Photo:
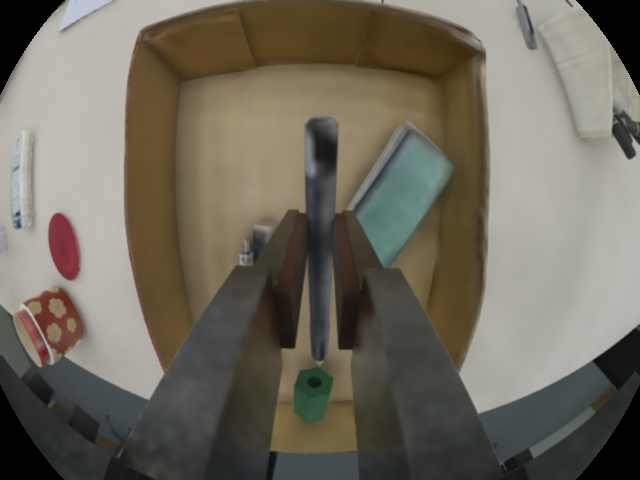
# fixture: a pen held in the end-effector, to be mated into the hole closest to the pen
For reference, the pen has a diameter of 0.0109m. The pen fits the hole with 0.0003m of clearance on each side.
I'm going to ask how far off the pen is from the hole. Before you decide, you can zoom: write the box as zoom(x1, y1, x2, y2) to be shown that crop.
zoom(260, 310, 360, 410)
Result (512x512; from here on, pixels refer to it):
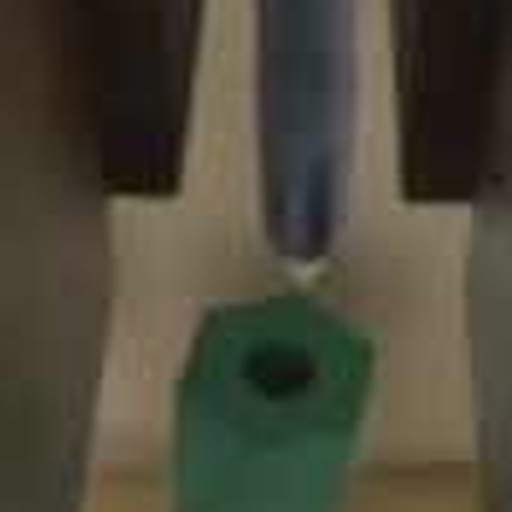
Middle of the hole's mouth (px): (278, 369)
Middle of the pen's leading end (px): (304, 283)
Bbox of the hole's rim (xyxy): [242, 340, 314, 398]
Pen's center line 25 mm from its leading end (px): (304, 212)
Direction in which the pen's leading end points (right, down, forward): [0.00, 0.78, 0.62]
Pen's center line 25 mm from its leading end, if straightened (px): (320, 172)
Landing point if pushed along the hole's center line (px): (288, 387)
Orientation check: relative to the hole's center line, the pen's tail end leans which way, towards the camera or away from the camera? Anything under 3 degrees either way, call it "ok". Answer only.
Towards
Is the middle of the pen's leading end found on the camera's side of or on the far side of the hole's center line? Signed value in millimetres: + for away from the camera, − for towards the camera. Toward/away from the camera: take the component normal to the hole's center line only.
-3.4
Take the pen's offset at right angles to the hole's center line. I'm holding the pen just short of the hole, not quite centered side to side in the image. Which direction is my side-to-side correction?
Leftward.
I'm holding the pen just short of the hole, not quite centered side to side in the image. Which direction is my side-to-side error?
Rightward.
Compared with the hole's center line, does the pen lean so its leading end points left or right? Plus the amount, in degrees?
3 degrees right
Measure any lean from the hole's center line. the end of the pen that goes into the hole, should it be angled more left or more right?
left
